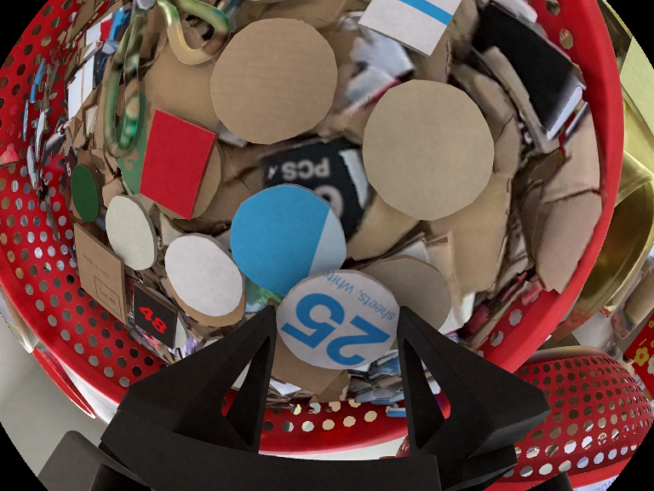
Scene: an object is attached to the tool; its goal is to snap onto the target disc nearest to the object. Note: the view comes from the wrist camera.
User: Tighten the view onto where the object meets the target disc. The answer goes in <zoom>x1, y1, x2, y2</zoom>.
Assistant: <zoom>190, 140, 540, 490</zoom>
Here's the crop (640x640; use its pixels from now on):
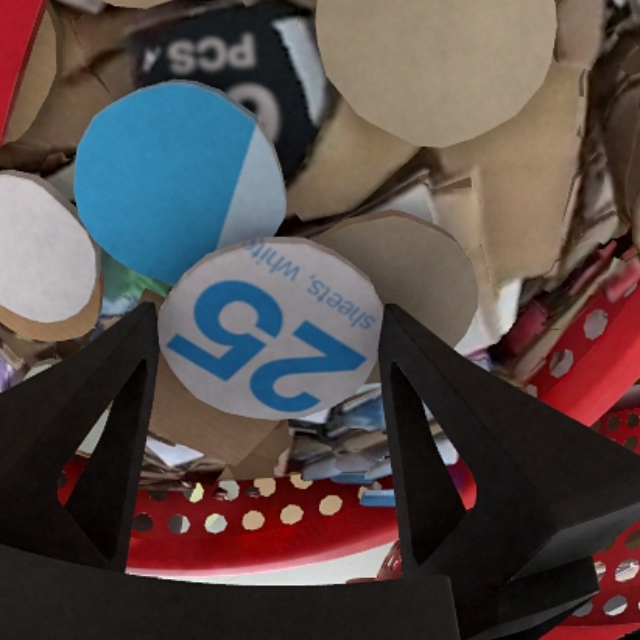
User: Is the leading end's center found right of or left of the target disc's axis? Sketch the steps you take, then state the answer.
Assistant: Leading end at (271, 335), target disc at (376, 313)
Gap along the axis ≈ 4.1 mm
Pushed straight on, it lands at (272, 325)
Its miss has a component of 104.7 px left
Scale that way ≈ 3.77 px/mm
Offset = 104.7 / 3.77 = 27.8 mm
Answer: left
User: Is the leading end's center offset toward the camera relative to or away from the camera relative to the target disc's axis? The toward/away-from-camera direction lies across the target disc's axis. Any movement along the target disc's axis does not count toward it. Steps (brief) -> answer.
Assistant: Leading end at (271, 335), target disc at (376, 313)
Gap along the axis ≈ 4.1 mm
Pushed straight on, it lands at (272, 325)
Its miss has a component of 9.0 px away from the camera
Scale that way ≈ 2.89 px/mm
Offset = 9.0 / 2.89 = 3.1 mm
Answer: away
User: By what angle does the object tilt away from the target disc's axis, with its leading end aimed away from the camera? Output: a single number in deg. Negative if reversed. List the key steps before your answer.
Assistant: If it were straight, the object would be seen about 42° from end-on
It's seen about 36° from end-on
Its rear end leans 42 - 36 = 6° toward the camera, so its leading end points away from the camera
Answer: 6
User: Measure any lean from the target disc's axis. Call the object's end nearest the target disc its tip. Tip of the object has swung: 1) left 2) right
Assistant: 1
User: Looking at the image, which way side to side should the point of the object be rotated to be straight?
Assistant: Right
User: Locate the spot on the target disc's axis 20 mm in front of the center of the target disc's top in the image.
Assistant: (384, 367)
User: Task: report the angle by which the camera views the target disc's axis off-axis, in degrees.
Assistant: 39 degrees
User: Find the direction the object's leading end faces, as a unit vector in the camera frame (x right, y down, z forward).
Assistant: [0.03, -0.32, 0.95]
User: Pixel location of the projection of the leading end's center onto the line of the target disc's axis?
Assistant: (378, 323)
